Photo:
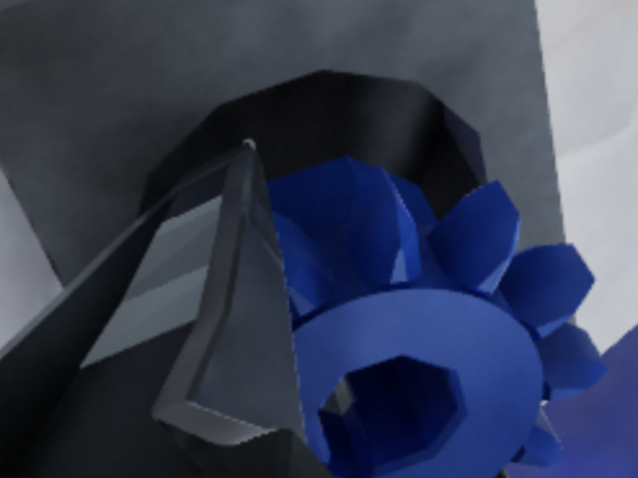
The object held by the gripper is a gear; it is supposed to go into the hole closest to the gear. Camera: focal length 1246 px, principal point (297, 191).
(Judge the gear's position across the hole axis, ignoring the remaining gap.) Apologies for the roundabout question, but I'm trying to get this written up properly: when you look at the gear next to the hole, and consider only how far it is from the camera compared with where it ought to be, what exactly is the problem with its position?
It's too far from the camera
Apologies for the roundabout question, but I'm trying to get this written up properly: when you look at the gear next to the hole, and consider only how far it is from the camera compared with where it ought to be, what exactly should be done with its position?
Move it closer to the camera
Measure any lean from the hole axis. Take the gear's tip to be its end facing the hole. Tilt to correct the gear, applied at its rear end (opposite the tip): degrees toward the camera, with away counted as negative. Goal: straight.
-5.3°
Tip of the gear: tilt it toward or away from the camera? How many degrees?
Toward, 5.3°
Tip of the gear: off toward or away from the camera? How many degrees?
Away, 5.3°
